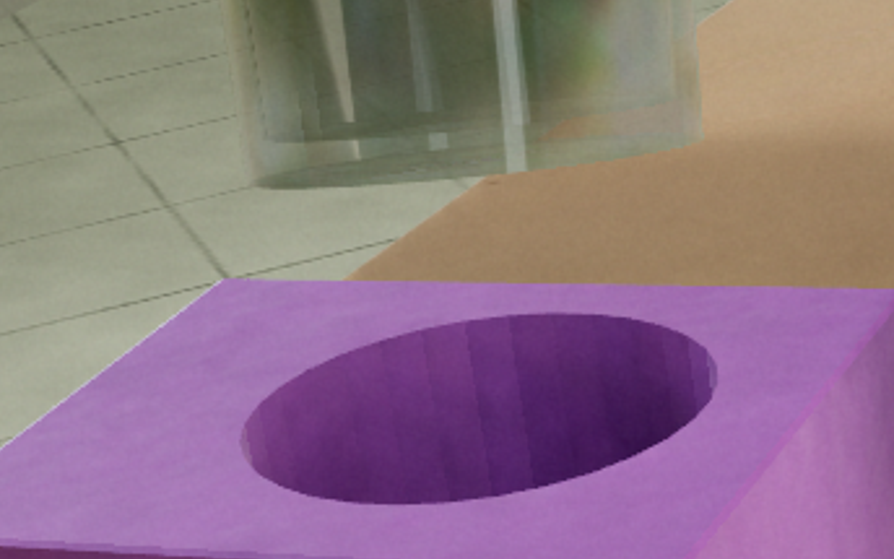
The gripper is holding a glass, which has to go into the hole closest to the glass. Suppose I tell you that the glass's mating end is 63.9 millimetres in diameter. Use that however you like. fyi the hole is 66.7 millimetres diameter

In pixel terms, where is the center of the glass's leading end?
(475, 160)
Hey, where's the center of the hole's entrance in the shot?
(478, 402)
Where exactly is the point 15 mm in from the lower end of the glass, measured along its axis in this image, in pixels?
(463, 48)
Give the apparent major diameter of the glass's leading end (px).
458 px
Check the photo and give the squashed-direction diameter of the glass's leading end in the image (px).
31 px
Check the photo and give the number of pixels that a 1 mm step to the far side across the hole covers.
2.7
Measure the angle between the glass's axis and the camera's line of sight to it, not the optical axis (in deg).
86°
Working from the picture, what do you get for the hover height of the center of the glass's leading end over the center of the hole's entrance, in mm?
33.9 mm
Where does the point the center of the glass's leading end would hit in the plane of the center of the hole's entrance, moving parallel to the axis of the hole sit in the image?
(511, 391)
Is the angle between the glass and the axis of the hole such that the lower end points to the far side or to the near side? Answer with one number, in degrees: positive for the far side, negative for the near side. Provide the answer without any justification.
-13
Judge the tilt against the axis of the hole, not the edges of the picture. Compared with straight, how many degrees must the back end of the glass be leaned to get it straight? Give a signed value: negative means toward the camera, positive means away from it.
-13°
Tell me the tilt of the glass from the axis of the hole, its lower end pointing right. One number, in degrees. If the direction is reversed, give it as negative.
-3
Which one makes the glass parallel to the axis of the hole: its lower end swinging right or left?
right
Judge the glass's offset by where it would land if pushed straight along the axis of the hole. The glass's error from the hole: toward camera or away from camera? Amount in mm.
Away from camera, 2.4 mm.
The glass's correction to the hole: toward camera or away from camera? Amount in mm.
Toward camera, 2.4 mm.
